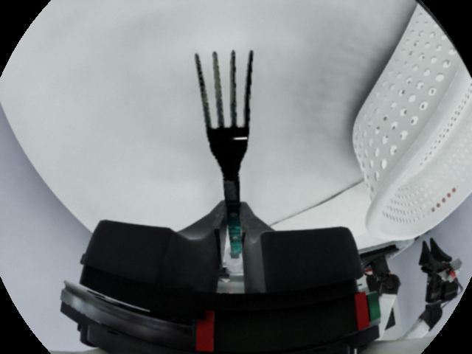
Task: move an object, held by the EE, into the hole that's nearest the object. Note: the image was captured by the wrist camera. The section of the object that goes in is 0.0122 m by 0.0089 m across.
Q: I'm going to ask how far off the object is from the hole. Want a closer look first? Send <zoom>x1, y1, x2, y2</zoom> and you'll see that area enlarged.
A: <zoom>200, 200, 300, 300</zoom>
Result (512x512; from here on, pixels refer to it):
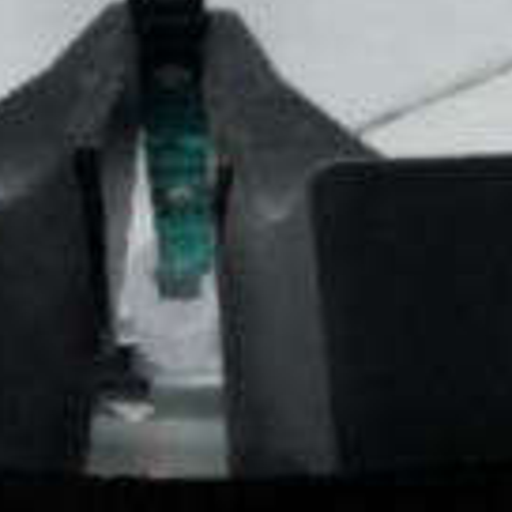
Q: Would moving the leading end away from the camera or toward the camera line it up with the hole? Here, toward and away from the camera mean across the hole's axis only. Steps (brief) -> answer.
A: Leading end at (185,265), hole at (176,282)
Gap along the axis ≈ 23.4 mm
Pushed straight in, it lands at (188,294)
Its miss has a component of 13.0 px toward the camera
Scale that way ≈ 3.28 px/mm
Offset = 13.0 / 3.28 = 4.0 mm
Final answer: Away
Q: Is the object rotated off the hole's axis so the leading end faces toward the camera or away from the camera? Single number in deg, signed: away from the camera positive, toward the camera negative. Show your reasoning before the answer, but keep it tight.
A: Leading end at (185,265)
50 mm back along its center line: (179,188)
If it were straight, that would be at (176,180)
The difference has a component of 8.5 px toward the camera
At about 4.26 px/mm, that's 8.5 / 4.26 = 2.0 mm
Its tail end leans asin(2.0 / 50) = 2° that way, so its leading end points away from the camera
Final answer: 2
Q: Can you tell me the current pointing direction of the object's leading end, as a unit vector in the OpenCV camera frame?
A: [0.03, 0.68, 0.73]
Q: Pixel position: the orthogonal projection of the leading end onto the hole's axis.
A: (171,252)
